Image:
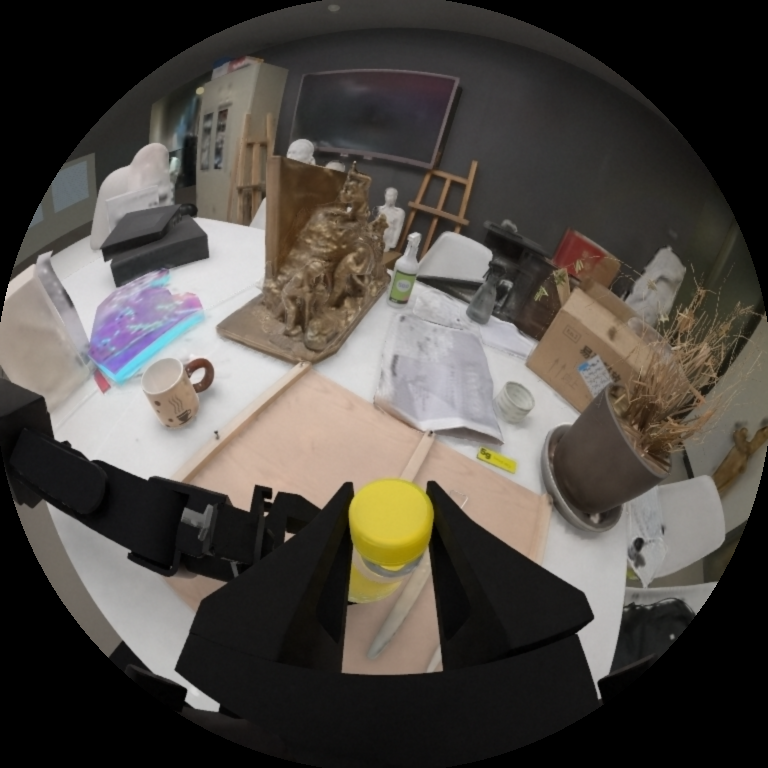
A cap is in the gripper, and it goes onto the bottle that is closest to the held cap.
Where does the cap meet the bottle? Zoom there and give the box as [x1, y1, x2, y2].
[300, 480, 440, 620]
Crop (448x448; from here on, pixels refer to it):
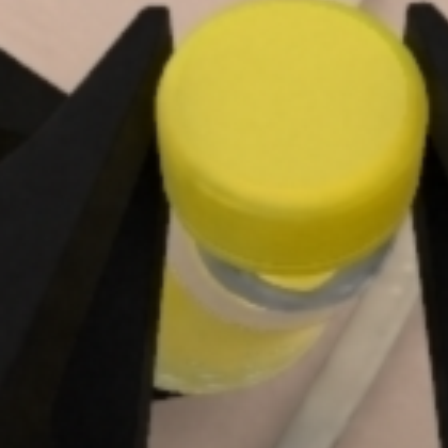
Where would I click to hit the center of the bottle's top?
[304, 210]
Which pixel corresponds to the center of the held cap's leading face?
[290, 166]
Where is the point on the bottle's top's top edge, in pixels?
[303, 119]
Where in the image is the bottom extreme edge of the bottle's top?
[305, 304]
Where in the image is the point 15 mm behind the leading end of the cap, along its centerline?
[292, 104]
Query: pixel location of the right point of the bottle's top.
[398, 210]
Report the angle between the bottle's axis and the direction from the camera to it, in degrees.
17 degrees
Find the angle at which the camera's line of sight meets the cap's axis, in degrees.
28 degrees
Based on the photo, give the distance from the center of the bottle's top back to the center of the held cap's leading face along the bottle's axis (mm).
6.5 mm
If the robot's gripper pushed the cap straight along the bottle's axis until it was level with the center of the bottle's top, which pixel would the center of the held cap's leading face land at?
[278, 175]
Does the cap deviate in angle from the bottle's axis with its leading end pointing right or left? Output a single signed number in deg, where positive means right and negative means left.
12
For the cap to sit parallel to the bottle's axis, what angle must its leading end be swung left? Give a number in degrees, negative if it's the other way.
12
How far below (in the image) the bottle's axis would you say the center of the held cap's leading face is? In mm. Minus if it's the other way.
-4.7
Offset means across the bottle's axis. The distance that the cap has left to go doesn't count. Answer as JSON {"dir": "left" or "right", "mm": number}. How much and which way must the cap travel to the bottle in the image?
{"dir": "right", "mm": 3.3}
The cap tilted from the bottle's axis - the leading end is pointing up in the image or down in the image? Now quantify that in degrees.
down, 16 degrees
